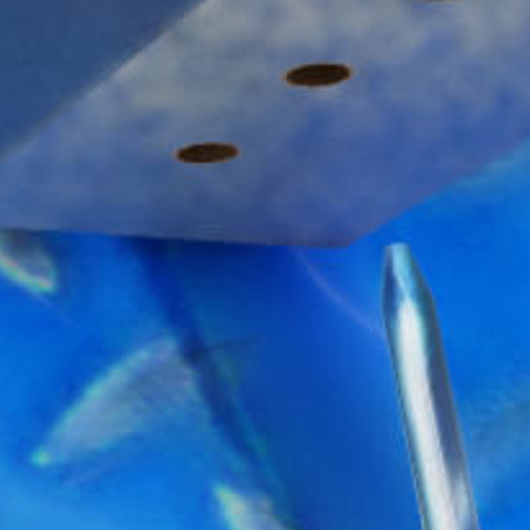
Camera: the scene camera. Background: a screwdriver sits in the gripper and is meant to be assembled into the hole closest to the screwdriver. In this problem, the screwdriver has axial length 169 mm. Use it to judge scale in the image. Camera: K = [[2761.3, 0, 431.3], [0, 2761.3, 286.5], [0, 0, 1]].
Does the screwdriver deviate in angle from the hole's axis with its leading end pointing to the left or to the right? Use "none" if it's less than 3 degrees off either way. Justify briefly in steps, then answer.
Leading end at (395, 244)
20 mm back along its center line: (432, 430)
If it were straight, that would be at (420, 427)
The difference has a component of 12.8 px to the right
At about 9.58 px/mm, that's 12.8 / 9.58 = 1.3 mm
Its back end leans asin(1.3 / 20) = 4° that way, so its leading end points to the left
Final answer: left
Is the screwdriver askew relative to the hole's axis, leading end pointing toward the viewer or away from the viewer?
toward
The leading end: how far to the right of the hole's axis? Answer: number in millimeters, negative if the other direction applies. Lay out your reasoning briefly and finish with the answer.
Leading end at (395, 244), hole at (318, 75)
Gap along the axis ≈ 18.2 mm
Pushed straight in, it lands at (373, 83)
Its miss has a component of 54.3 px to the right
Scale that way ≈ 9.38 px/mm
Offset = 54.3 / 9.38 = 5.8 mm
Final answer: 5.8
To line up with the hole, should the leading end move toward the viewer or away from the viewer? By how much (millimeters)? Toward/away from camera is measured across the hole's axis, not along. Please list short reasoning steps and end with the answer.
Leading end at (395, 244), hole at (318, 75)
Gap along the axis ≈ 18.2 mm
Pushed straight in, it lands at (373, 83)
Its miss has a component of 15.5 px away from the viewer
Scale that way ≈ 3.3 px/mm
Offset = 15.5 / 3.3 = 4.7 mm
Final answer: toward, 4.7 mm
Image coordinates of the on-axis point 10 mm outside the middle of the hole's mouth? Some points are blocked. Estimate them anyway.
(329, 164)
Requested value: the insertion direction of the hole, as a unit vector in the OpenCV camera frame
[-0.13, -0.95, 0.28]
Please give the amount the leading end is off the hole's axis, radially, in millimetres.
7.4 mm
